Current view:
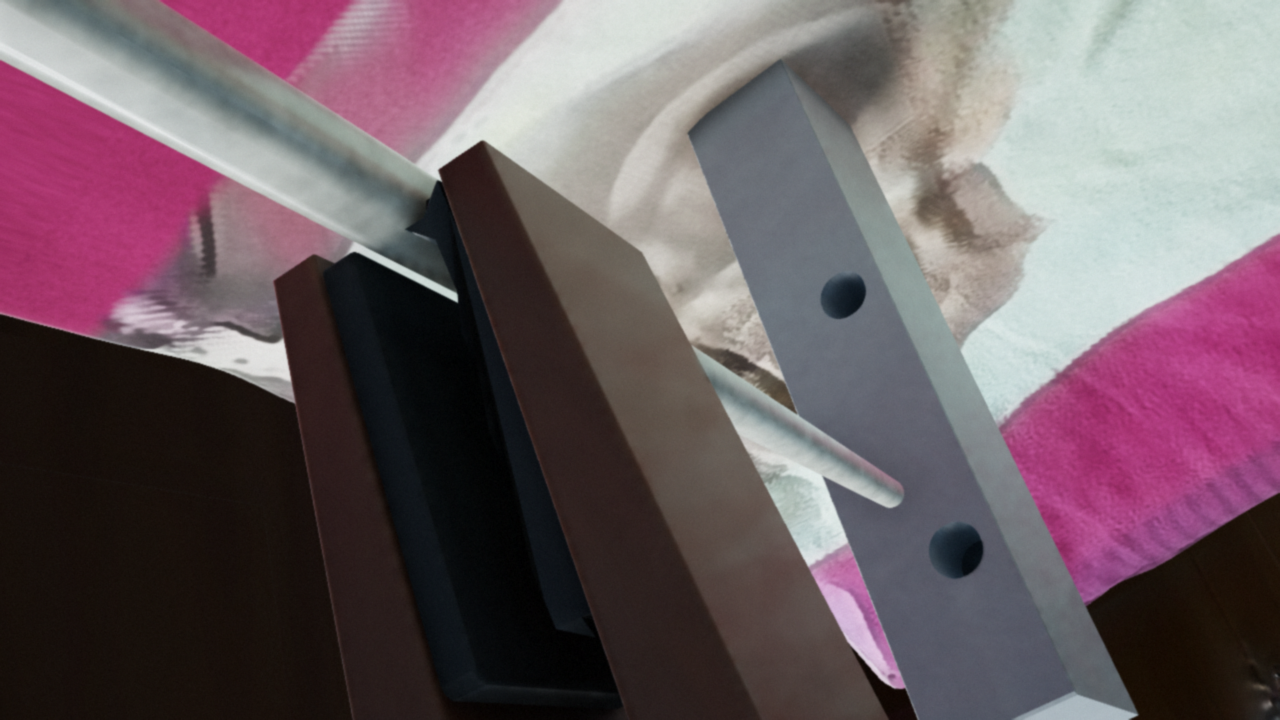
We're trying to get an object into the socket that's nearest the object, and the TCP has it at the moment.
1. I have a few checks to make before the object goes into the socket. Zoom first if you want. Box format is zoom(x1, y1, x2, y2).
zoom(720, 330, 1070, 680)
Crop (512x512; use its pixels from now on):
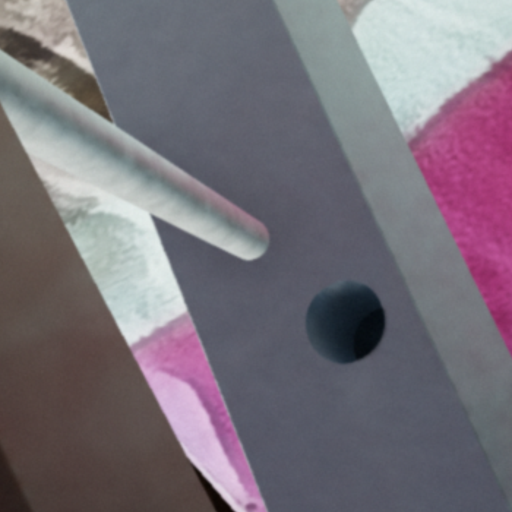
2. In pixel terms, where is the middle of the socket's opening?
[344, 321]
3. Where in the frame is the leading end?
[251, 240]
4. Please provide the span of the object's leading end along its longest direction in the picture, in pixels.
41 px
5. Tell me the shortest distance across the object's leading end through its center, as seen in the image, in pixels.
39 px
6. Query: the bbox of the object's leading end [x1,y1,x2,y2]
[232, 220, 271, 261]
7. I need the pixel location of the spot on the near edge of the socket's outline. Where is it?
[380, 339]
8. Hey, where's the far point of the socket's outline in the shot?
[309, 304]
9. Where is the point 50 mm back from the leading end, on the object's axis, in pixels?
[94, 150]
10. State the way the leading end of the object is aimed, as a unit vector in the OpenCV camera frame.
[0.45, 0.25, 0.85]
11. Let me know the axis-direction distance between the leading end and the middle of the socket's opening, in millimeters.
32 mm
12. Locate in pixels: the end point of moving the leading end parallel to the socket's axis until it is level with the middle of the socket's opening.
[362, 297]
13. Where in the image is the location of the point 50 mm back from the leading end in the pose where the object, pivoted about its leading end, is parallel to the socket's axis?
[18, 120]
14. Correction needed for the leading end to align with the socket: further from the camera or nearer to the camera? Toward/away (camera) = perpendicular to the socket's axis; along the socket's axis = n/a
Further
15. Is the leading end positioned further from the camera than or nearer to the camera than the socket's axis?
Nearer
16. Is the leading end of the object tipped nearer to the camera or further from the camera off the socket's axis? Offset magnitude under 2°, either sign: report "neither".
Further
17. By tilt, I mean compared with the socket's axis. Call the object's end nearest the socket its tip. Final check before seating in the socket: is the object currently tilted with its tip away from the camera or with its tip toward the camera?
It is tilted with its tip 10° away from the camera.
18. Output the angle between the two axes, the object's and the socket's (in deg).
10°
